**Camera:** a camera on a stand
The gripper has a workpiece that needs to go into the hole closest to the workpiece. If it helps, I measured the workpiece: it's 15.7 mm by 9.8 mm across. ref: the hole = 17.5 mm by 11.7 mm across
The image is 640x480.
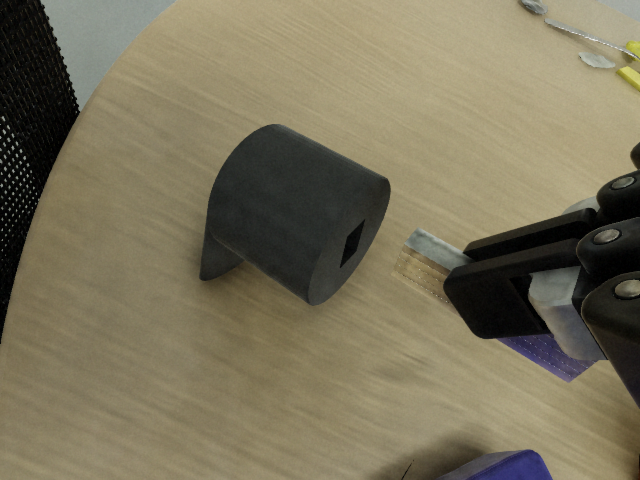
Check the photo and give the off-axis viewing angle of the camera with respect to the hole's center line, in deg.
74.5°
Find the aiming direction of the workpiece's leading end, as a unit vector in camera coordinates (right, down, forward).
[-0.80, -0.49, 0.34]
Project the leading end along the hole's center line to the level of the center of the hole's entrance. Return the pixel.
[358, 225]
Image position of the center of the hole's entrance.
[352, 244]
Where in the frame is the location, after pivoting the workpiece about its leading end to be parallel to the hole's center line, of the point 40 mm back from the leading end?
[521, 319]
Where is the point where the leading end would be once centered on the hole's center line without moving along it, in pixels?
[394, 269]
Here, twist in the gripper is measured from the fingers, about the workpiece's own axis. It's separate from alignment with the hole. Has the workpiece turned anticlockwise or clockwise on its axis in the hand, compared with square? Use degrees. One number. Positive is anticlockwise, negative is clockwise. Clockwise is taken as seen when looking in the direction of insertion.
-2.2
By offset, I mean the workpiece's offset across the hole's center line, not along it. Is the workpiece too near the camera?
Yes
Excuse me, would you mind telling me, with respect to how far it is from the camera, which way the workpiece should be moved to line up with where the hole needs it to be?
Farther from the camera
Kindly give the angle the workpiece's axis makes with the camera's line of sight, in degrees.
80.8°
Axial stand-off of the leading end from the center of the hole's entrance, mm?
17.5 mm
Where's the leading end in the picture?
[403, 251]
